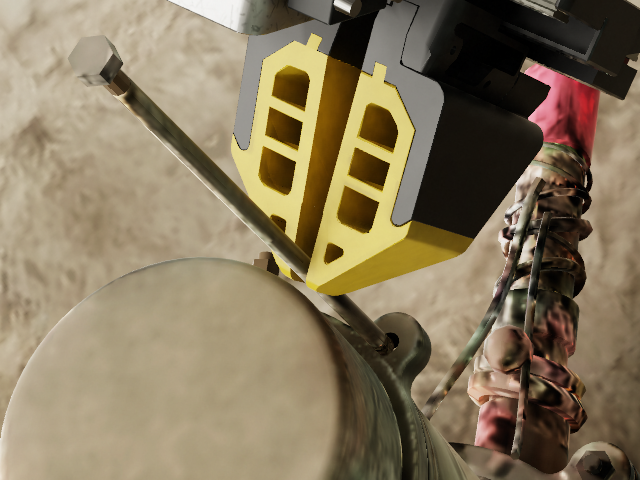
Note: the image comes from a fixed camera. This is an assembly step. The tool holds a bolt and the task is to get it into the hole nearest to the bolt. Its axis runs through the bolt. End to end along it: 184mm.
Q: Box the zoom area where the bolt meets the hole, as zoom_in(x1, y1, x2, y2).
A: zoom_in(310, 280, 410, 380)
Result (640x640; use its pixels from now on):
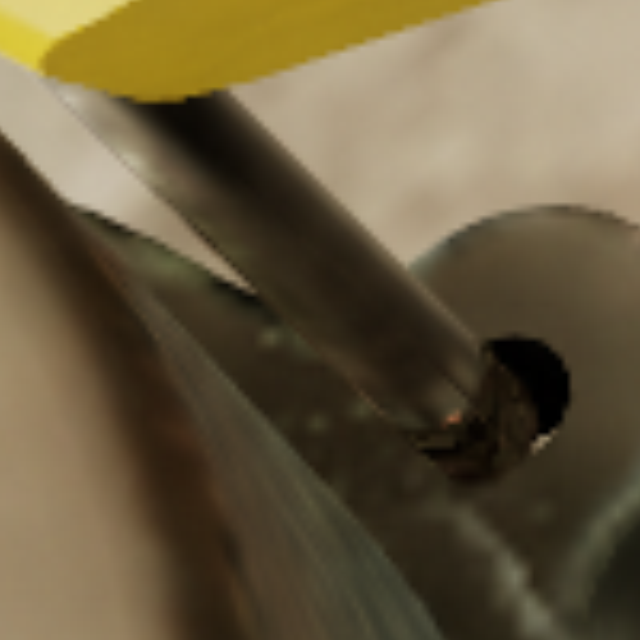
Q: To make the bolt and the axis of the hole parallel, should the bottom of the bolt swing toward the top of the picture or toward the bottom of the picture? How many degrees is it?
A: 2.1 degrees down
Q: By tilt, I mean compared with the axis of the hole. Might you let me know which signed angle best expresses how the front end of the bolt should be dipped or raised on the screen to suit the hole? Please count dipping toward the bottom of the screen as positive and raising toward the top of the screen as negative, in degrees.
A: +2.1°
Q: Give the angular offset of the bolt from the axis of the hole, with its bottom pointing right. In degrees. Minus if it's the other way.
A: 1.6
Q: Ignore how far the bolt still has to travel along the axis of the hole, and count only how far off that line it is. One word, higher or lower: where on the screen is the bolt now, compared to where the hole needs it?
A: lower
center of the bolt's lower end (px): [485, 431]
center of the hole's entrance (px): [507, 398]
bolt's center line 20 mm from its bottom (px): [326, 274]
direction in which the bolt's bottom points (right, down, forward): [0.36, 0.38, 0.85]
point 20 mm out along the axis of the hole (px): [362, 223]
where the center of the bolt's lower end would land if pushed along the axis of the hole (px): [507, 458]
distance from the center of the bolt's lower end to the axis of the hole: 3 mm
